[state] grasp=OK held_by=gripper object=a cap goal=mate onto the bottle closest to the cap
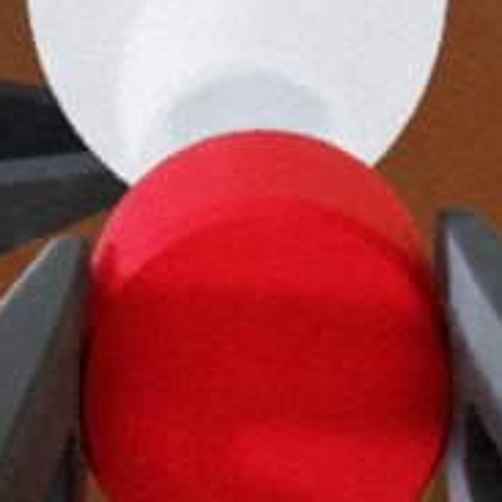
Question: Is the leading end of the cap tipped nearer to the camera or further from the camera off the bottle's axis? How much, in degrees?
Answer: 0°
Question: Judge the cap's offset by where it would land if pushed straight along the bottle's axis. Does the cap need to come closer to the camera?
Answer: Yes.
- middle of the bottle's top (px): [251, 173]
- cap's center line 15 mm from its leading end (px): [266, 392]
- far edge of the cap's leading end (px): [272, 464]
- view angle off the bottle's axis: 22°
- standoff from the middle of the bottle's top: 20.3 mm
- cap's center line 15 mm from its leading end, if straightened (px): [267, 393]
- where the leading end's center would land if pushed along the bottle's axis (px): [253, 201]
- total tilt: 0°
